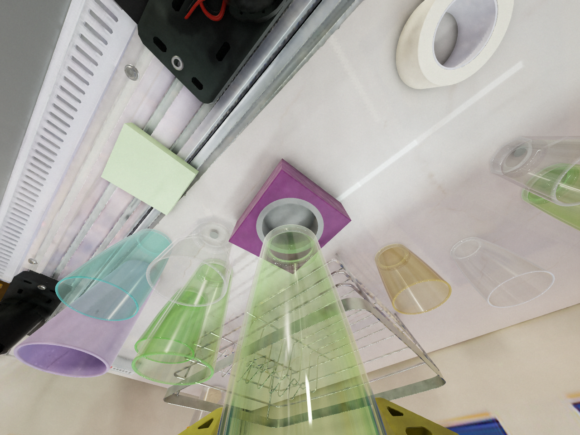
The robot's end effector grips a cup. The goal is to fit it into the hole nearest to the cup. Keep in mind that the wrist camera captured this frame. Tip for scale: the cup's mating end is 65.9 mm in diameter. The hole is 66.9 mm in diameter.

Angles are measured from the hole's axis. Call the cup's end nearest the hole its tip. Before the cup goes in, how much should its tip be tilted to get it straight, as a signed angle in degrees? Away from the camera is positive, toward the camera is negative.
+5°
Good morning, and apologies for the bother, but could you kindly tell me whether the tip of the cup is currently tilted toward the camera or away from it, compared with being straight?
Toward
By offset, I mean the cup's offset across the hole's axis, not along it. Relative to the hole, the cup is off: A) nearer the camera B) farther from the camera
B
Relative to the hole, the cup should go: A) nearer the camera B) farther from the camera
A
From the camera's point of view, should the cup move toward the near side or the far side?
Toward the near side.
